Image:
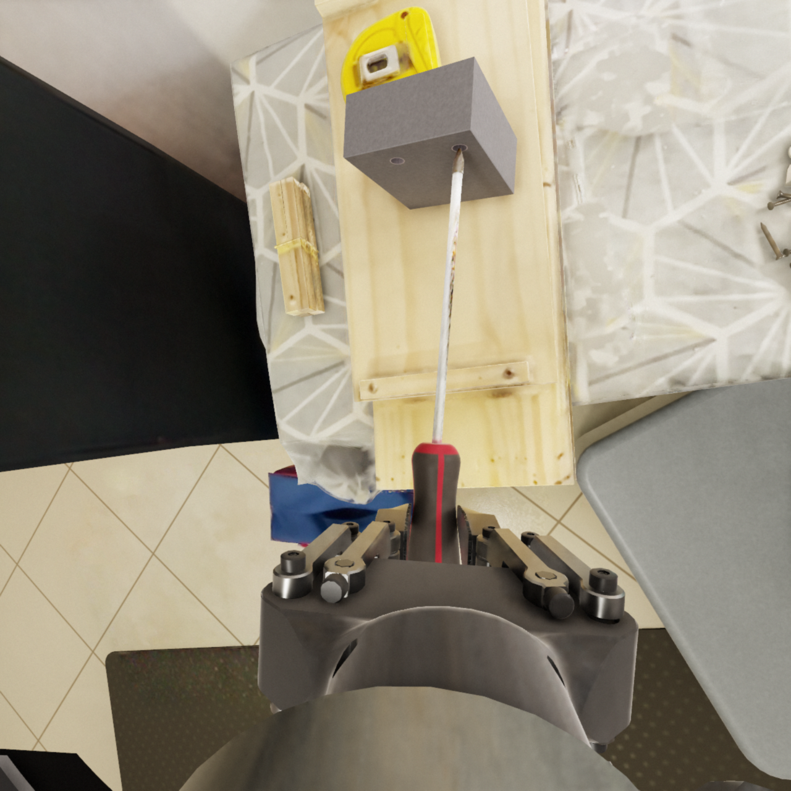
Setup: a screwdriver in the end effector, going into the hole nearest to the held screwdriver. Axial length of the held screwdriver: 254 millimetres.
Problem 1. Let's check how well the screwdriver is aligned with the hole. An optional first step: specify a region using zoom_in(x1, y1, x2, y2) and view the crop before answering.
zoom_in(390, 110, 490, 210)
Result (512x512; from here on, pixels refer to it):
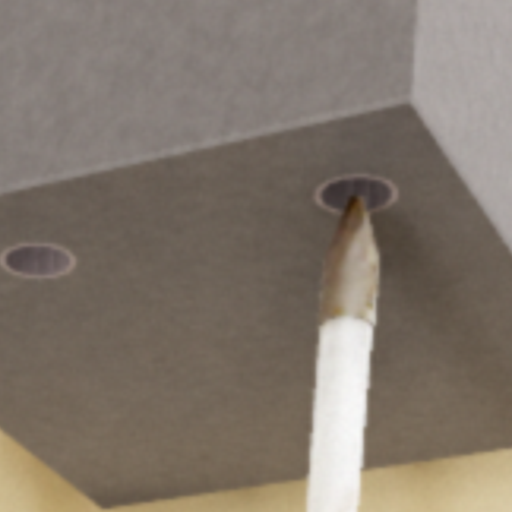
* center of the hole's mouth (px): (355, 194)
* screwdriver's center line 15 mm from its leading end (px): (347, 353)
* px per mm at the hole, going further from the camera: 5.3
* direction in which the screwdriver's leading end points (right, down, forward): [0.05, -1.00, 0.03]

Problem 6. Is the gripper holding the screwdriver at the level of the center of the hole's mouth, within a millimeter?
yes
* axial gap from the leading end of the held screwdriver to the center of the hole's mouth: 0.7 mm
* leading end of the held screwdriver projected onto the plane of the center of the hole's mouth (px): (355, 192)
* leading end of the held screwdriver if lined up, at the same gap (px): (355, 201)

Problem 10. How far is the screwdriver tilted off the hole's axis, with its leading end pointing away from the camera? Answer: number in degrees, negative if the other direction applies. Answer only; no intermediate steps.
+2.9

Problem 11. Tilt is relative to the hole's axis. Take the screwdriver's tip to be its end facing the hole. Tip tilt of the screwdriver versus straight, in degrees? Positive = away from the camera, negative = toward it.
+2.9°

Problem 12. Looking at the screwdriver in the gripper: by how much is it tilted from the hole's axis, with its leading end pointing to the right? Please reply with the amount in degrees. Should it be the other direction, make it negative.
-0.1
